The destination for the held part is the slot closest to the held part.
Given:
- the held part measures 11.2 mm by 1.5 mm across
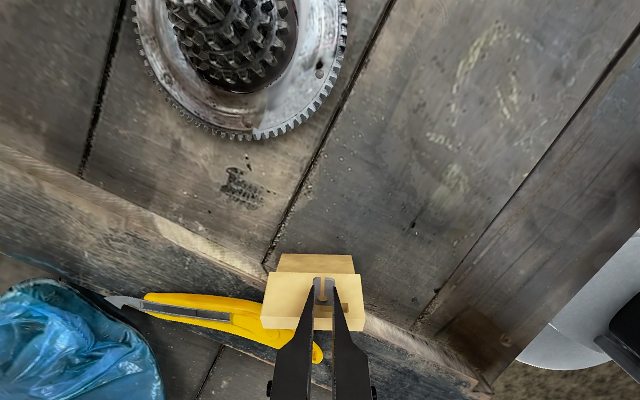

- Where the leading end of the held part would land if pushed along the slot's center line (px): (323, 305)
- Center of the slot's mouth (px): (334, 307)

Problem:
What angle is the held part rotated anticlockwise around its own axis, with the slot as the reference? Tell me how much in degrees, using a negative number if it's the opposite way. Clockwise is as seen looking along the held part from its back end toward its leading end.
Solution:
-3.6
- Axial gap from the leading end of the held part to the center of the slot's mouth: 1 mm
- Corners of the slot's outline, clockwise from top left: (320, 302), (348, 302), (348, 312), (319, 311)
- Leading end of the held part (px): (323, 304)

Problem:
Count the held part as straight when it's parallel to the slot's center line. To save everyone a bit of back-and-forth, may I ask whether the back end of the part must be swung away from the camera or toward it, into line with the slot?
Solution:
Toward

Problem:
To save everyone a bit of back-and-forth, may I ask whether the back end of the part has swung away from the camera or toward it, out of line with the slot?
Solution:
Away
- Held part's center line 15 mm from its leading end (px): (323, 284)
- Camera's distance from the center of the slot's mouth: 14.4 cm
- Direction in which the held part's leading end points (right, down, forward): [0.00, 0.88, 0.48]
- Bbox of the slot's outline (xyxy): [319, 302, 348, 312]
